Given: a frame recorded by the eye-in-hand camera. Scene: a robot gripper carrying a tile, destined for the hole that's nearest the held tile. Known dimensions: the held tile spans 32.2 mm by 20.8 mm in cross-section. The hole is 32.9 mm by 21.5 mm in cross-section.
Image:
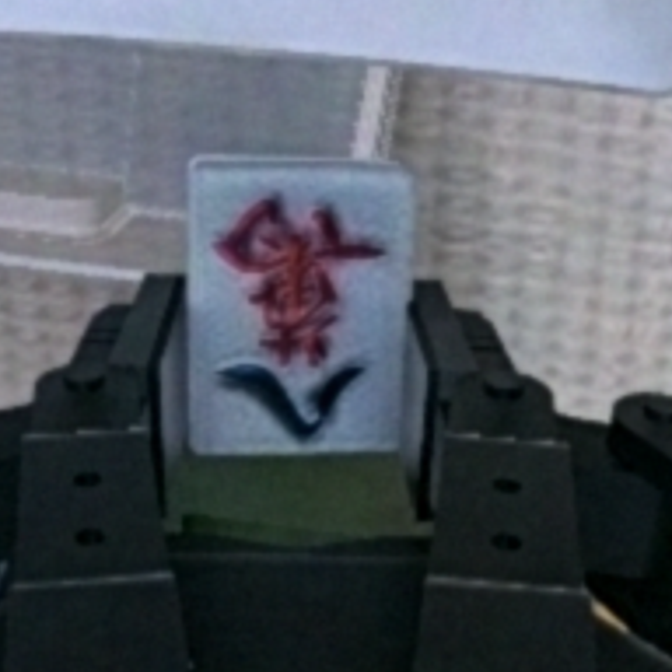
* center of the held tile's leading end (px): (291, 435)
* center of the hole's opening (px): (271, 560)
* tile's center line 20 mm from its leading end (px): (294, 308)
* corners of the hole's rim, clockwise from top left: (181, 511), (367, 537), (371, 612), (164, 585)
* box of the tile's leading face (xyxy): [187, 415, 407, 457]
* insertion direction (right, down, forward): [-0.17, 0.91, 0.37]
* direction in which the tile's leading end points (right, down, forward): [-0.03, 0.98, 0.19]
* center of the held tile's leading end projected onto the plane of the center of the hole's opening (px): (272, 560)
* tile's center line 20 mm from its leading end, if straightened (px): (310, 316)

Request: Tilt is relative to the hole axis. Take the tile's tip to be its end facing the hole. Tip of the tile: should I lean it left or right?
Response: Left.

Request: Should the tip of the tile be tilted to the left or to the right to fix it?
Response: The tip should be tilted to the left.

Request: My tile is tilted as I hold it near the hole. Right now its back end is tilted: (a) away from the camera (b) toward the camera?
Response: a

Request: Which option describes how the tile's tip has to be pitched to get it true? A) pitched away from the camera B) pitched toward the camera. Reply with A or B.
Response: A

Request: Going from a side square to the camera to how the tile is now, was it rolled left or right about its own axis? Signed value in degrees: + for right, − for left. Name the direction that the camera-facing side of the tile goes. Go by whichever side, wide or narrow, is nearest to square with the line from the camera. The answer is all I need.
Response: 6.8

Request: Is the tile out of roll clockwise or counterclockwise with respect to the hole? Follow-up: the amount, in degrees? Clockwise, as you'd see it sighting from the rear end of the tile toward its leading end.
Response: 7.9 degrees counterclockwise

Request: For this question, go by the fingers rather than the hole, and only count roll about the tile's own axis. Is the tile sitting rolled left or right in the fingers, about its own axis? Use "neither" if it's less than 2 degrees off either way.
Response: right
